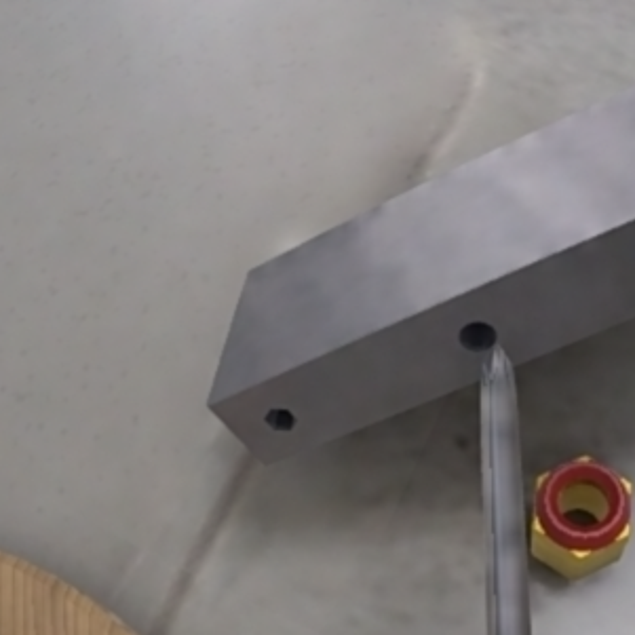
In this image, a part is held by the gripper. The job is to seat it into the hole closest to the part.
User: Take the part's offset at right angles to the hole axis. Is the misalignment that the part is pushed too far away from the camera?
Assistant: No
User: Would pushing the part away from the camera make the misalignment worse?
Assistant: No
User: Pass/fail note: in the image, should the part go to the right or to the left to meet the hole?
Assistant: To the left
